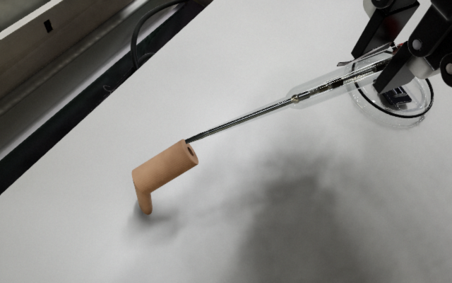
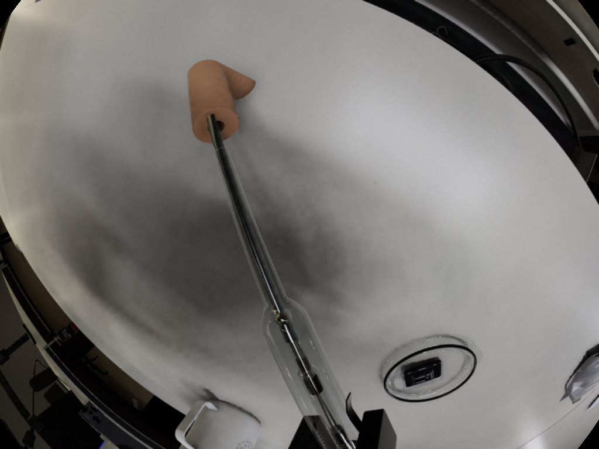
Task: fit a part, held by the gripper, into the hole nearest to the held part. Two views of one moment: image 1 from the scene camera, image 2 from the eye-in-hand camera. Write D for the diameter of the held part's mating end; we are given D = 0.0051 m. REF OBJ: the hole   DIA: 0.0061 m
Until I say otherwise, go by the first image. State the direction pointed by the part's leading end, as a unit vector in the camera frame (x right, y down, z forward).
[-0.93, 0.37, -0.06]

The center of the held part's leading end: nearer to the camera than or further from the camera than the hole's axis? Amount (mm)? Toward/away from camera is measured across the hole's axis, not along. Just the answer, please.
4.8 mm nearer

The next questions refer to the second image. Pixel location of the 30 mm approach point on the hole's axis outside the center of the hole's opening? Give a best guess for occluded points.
(233, 200)

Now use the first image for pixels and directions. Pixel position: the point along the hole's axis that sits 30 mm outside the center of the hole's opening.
(236, 123)

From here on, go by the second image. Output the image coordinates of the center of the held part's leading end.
(209, 115)

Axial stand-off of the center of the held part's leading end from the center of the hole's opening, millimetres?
1.5 mm

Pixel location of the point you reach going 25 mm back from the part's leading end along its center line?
(232, 184)

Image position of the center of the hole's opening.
(216, 127)

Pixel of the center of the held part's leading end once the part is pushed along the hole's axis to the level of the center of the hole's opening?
(209, 112)

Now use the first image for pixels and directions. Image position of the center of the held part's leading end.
(185, 142)

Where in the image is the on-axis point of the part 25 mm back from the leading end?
(227, 125)

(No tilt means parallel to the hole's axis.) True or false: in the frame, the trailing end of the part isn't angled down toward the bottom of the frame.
False

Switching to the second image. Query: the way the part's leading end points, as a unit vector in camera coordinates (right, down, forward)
[-0.36, -0.93, 0.05]

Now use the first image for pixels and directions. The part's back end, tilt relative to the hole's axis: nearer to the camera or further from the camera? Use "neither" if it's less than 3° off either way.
further

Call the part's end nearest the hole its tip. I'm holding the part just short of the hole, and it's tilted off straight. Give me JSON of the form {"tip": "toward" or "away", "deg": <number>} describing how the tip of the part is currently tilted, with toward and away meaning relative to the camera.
{"tip": "toward", "deg": 11}

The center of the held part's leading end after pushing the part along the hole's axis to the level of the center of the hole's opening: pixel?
(183, 143)

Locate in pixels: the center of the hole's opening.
(190, 151)

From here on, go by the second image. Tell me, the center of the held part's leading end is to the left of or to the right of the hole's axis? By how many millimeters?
1.3 mm left

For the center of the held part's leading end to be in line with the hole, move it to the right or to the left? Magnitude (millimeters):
1.3 mm right

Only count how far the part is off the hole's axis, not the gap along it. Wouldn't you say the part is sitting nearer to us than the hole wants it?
Yes

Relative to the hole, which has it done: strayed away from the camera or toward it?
toward
